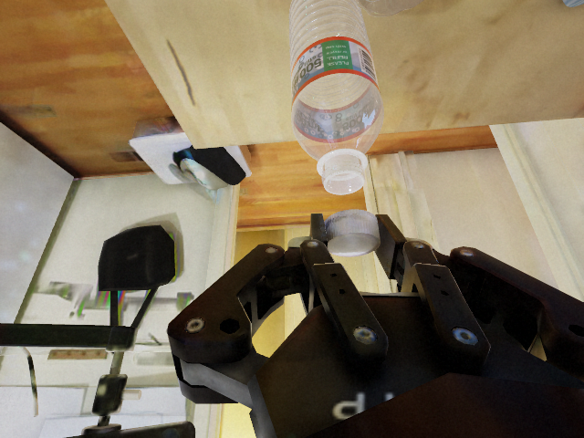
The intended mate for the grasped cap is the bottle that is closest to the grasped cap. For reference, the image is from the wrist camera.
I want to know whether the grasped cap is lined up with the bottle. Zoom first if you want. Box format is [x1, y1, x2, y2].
[300, 140, 440, 280]
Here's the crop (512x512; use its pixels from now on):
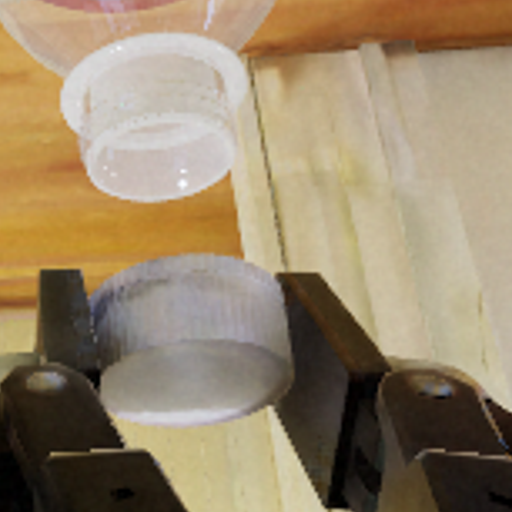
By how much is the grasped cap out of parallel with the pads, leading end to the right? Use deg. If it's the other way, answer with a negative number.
-1
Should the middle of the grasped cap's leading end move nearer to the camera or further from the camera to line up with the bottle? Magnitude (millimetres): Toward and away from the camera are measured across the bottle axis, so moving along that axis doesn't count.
0.6 mm nearer
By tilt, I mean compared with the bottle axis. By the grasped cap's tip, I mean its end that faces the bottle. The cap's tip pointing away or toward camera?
away
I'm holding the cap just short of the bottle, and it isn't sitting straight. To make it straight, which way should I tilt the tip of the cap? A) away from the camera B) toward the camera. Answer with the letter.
B
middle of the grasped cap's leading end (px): [182, 305]
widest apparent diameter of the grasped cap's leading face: 197 px
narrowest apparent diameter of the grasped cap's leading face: 98 px
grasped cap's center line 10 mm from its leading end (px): [189, 361]
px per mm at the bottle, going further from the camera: 3.3
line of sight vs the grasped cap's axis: 59°
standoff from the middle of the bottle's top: 26.9 mm
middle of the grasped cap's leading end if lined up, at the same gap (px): [176, 304]
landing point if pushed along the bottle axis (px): [166, 164]
